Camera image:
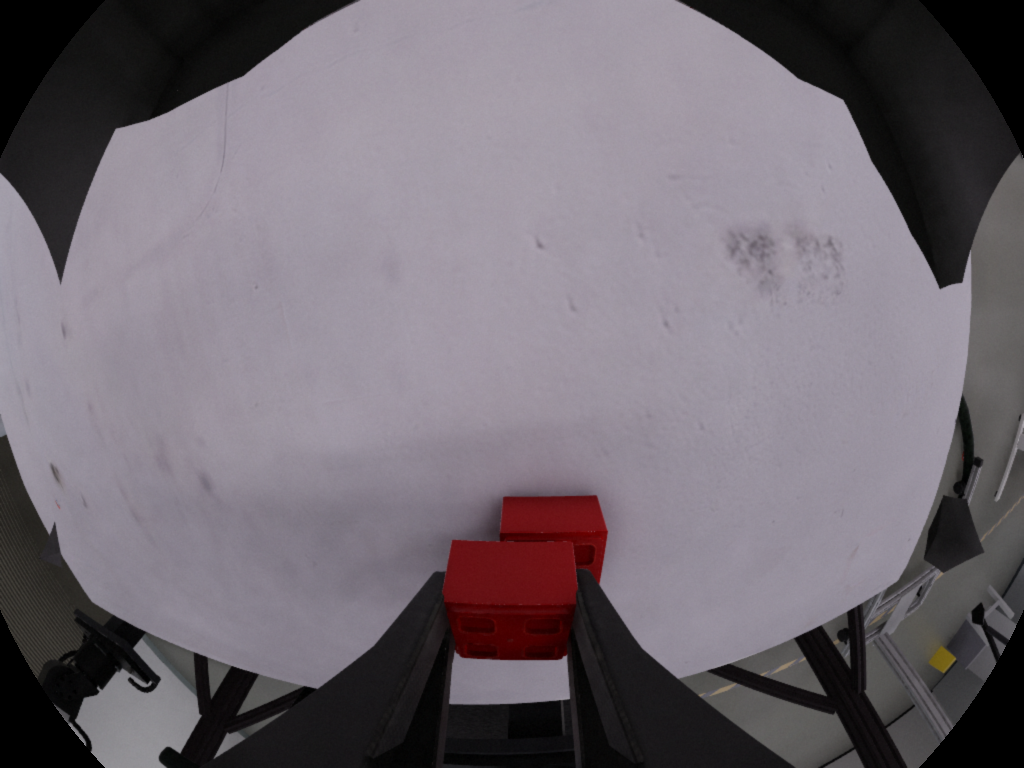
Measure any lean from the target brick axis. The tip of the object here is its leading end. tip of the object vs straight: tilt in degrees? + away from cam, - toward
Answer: -10.3°
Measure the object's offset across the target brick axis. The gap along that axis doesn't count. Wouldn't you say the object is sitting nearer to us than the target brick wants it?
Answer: Yes
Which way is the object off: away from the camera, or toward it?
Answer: toward
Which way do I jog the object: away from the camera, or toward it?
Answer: away
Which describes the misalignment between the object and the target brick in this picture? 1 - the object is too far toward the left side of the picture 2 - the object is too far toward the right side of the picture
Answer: 1
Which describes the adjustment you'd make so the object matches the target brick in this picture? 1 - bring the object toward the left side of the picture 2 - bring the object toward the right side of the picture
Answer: 2
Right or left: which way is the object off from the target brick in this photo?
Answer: It's off to the left.
